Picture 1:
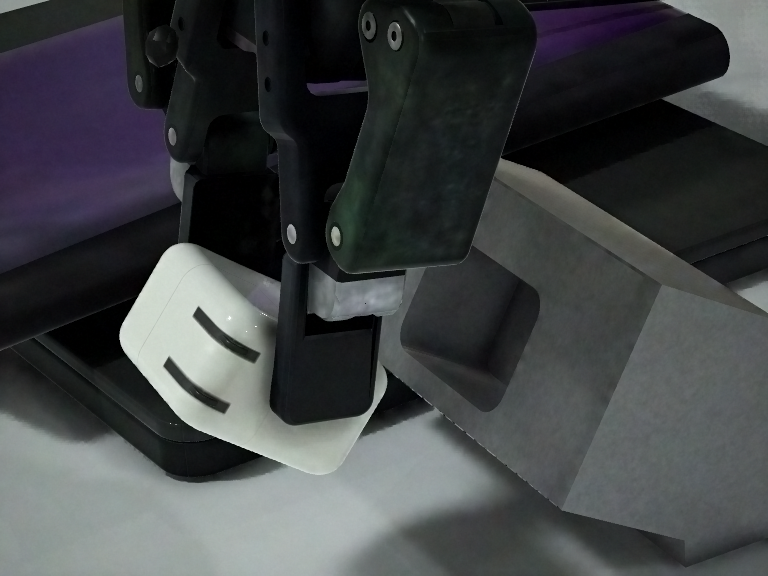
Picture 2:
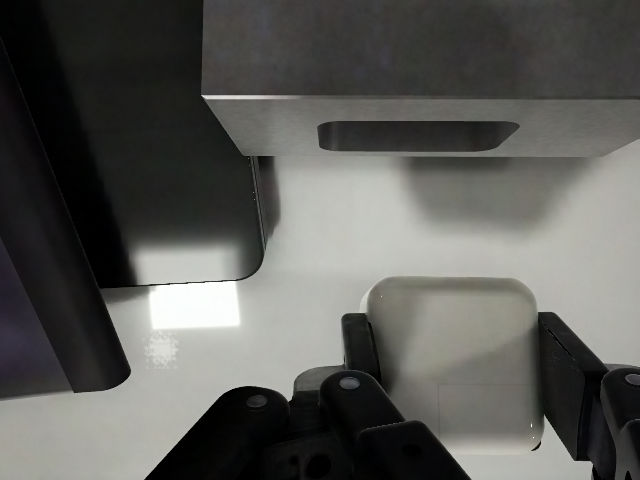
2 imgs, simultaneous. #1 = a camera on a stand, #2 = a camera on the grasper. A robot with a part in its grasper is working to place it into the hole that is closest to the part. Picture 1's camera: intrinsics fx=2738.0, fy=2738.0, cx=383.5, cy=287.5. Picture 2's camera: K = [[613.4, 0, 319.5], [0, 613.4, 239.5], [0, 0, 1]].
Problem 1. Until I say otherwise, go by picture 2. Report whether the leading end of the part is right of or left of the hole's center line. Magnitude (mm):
right, 8 mm
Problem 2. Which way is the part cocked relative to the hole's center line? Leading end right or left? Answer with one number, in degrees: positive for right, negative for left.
-1
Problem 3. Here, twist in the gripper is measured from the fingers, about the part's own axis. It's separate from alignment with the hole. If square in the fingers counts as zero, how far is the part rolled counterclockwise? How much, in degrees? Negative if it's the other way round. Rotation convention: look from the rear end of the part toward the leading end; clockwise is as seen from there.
-3
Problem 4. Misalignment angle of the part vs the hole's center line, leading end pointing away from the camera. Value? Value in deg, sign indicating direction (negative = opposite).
7
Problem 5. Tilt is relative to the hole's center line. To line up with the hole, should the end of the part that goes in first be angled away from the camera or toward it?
toward
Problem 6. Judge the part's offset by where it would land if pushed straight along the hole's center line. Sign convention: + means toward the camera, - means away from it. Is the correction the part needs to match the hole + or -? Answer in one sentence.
The correction is +.
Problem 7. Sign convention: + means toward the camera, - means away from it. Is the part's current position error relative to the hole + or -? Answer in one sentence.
The error is -.
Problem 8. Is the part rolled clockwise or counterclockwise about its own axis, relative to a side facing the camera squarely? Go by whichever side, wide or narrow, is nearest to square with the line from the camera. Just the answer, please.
clockwise
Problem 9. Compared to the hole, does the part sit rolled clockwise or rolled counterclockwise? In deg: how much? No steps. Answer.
clockwise, 4°
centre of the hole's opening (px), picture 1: (467, 320)
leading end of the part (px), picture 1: (330, 390)
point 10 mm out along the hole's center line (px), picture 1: (434, 310)
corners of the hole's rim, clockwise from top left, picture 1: (444, 225), (547, 296), (492, 420), (393, 342)
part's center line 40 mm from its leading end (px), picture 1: (189, 332)
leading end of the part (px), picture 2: (443, 281)
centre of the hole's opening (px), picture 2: (412, 137)
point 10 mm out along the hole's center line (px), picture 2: (412, 177)
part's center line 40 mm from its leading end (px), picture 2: (447, 429)
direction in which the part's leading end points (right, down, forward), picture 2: [0.01, -0.98, 0.20]
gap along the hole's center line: 35 mm
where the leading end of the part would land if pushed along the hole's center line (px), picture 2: (442, 156)
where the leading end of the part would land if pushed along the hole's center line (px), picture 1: (454, 423)
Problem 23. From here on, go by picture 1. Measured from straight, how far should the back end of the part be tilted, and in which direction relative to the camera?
2°, away from the camera
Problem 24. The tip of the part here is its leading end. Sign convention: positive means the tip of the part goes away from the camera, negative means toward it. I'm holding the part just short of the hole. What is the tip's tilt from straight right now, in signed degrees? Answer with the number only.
2
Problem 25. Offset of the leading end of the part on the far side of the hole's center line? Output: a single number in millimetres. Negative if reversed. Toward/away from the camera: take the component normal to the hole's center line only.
-6
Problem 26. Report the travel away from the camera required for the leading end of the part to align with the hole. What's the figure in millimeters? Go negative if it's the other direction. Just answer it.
6
